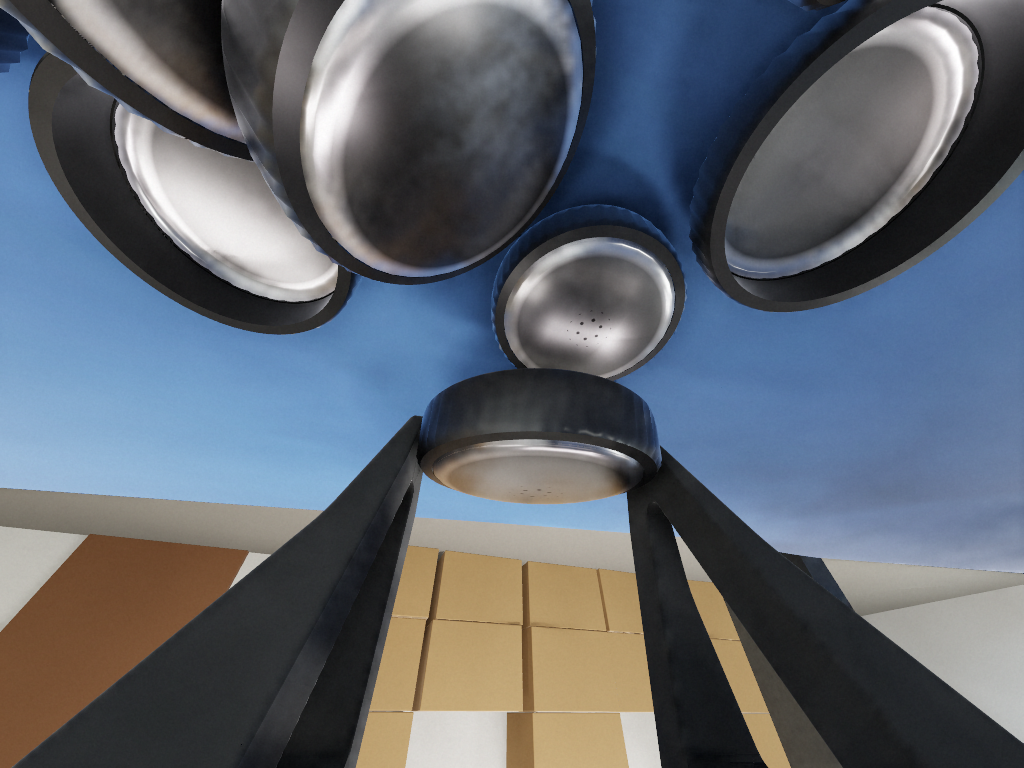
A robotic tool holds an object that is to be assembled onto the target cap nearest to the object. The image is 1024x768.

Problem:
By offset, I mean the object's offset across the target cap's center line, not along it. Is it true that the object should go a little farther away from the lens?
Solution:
No
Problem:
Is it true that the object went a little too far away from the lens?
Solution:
Yes
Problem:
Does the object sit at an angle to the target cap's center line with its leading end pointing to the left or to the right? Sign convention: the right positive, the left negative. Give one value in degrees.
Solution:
5.3
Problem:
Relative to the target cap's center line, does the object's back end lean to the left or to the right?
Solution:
Left
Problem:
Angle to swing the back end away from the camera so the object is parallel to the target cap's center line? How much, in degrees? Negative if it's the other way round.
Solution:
-13.0
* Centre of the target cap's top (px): (589, 329)
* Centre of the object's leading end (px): (535, 429)
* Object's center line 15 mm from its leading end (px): (535, 487)
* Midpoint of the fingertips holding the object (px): (533, 442)
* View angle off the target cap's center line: 36.7°
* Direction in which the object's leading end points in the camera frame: [0.04, -0.85, 0.53]
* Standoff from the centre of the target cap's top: 25 mm
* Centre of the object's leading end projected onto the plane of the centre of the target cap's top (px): (531, 366)
